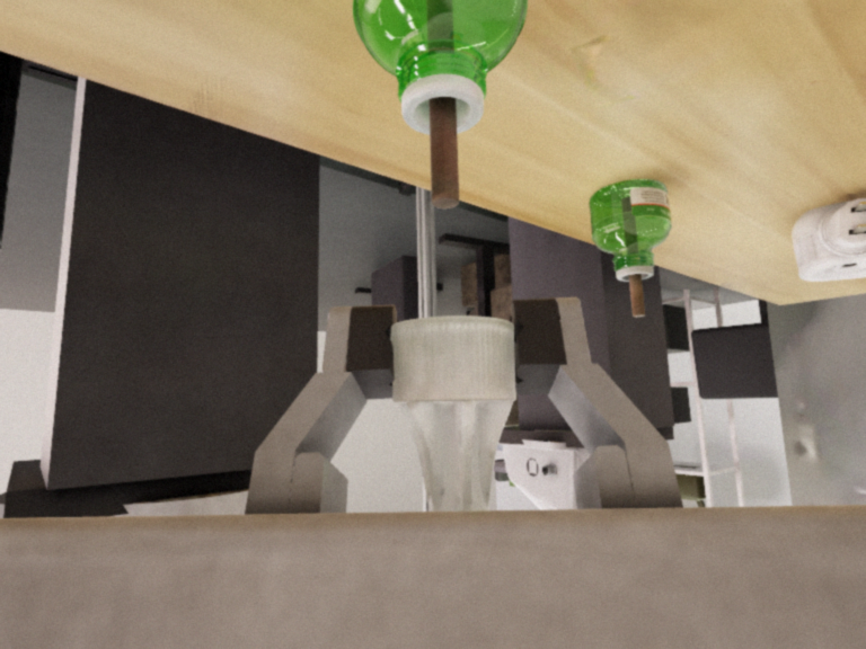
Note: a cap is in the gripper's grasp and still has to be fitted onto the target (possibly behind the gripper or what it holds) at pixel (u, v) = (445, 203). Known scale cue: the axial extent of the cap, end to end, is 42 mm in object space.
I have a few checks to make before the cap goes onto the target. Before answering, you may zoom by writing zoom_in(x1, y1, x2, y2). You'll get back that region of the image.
zoom_in(300, 170, 650, 520)
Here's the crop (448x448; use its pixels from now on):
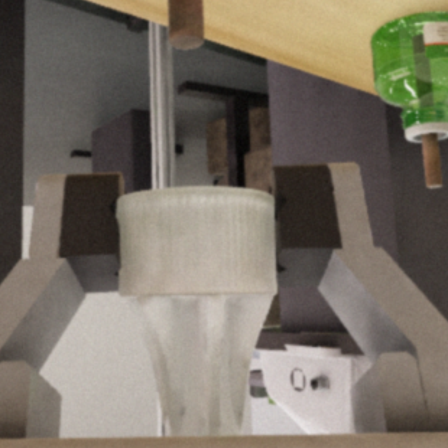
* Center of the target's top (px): [186, 43]
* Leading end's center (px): [194, 199]
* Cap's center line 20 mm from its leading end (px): [198, 312]
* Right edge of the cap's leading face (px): [274, 197]
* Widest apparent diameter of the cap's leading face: 160 px
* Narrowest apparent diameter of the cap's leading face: 26 px
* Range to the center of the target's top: 12.6 cm
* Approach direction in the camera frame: [-0.03, -0.99, 0.16]
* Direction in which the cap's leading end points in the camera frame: [-0.03, -0.99, 0.17]
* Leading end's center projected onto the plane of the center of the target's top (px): [188, 36]
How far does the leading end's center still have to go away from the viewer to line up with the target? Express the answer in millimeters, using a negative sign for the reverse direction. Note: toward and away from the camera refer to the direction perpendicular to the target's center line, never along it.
3.0
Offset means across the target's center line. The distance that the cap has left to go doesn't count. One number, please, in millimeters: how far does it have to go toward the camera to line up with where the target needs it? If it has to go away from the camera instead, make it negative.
-3.0 mm
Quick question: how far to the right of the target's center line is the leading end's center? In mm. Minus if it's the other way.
0.5
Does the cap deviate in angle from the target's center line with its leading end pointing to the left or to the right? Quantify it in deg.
0.3° left
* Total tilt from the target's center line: 0.5°
